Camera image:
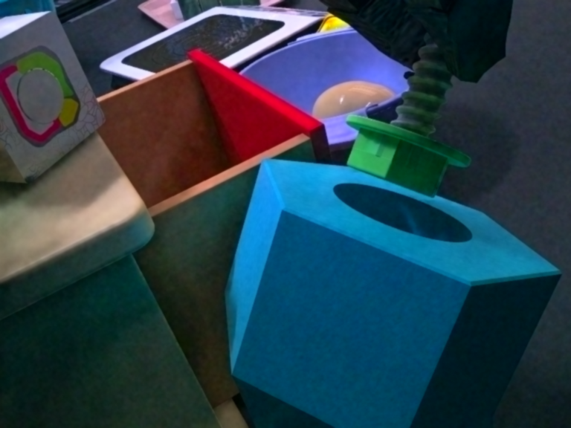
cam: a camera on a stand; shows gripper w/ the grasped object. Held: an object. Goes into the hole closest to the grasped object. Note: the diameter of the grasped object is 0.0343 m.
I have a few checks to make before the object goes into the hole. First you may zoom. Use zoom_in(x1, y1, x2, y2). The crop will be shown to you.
zoom_in(230, 20, 550, 340)
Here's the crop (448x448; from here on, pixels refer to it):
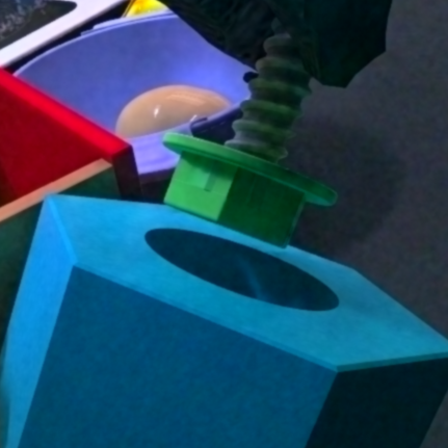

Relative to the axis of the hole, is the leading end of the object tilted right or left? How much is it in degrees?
1° left

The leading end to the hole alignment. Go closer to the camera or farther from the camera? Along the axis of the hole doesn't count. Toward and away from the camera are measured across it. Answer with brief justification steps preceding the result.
Leading end at (225, 227), hole at (240, 266)
Gap along the axis ≈ 4.7 mm
Pushed straight in, it lands at (217, 249)
Its miss has a component of 7.8 px farther from the camera
Scale that way ≈ 1.21 px/mm
Offset = 7.8 / 1.21 = 6.4 mm
Answer: Closer

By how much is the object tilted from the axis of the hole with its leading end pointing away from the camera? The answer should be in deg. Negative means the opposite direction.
-12

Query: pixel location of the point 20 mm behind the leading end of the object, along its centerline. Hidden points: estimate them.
(264, 128)

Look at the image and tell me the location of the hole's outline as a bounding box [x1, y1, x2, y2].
[144, 228, 339, 310]

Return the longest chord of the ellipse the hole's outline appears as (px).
206

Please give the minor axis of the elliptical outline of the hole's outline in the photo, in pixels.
48

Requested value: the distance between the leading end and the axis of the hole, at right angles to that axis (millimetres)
8.2
